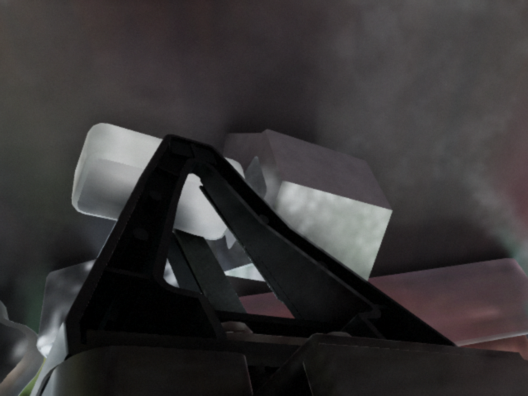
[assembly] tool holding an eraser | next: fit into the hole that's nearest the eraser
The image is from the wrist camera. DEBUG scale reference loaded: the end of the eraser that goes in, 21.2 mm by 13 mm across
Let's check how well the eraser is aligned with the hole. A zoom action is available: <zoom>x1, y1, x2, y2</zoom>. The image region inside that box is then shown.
<zoom>30, 80, 340, 390</zoom>
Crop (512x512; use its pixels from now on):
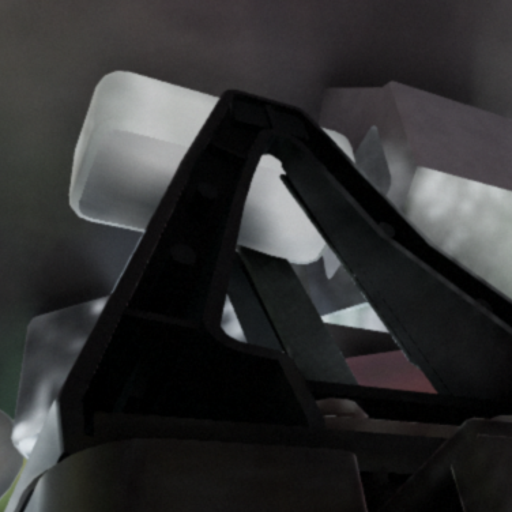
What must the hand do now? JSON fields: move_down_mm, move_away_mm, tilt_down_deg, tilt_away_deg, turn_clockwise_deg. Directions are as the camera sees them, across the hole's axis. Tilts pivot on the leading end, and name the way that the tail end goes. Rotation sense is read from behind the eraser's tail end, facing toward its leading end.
{"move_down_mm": -0.8, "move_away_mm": -4.0, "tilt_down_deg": 0, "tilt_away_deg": 0, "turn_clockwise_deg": -1}
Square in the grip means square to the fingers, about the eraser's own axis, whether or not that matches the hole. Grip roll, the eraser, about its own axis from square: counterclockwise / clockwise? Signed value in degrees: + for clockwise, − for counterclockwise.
1
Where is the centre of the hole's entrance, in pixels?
(351, 202)
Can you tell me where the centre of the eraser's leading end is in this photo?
(337, 204)
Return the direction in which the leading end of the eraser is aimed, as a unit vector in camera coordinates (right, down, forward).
[0.87, 0.22, 0.45]
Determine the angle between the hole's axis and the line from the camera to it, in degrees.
66 degrees
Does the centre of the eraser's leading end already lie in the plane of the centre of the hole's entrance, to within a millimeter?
Yes
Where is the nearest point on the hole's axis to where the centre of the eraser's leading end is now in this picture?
(347, 201)
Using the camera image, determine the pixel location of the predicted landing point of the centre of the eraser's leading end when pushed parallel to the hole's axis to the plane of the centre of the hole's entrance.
(340, 204)
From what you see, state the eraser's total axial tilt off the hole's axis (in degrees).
0 degrees
